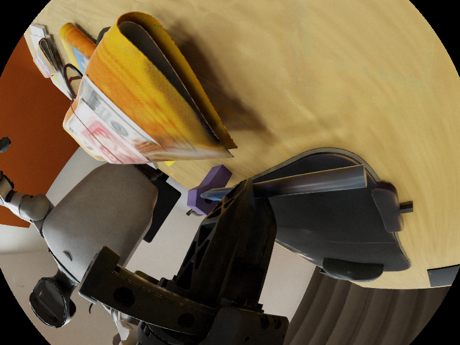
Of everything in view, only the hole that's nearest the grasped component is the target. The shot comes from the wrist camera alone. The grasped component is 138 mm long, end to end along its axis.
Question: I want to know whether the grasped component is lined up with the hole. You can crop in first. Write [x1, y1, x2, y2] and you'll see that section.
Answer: [150, 130, 250, 230]
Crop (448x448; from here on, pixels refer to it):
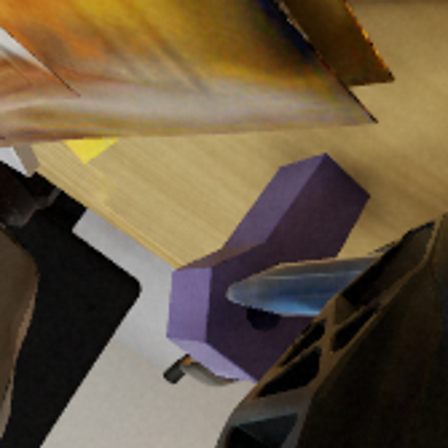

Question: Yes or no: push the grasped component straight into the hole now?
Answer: No. Tilt the grasped component's tail end 2 degrees toward the bottom of the picture, pivoting on its leading end. Move the grasped component 3.9 mm toward the bottom of the picture and 8.2 mm to the far side. Then guide it straight in.

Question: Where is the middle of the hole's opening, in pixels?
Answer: [264, 311]

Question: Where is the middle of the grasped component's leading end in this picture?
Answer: [234, 293]

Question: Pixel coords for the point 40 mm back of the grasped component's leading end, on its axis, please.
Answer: [343, 282]

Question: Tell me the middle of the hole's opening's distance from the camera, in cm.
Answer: 17.3 cm

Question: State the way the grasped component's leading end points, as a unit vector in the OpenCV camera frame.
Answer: [-0.61, 0.16, 0.78]

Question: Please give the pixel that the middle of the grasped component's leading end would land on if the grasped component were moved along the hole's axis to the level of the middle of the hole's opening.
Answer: [231, 293]
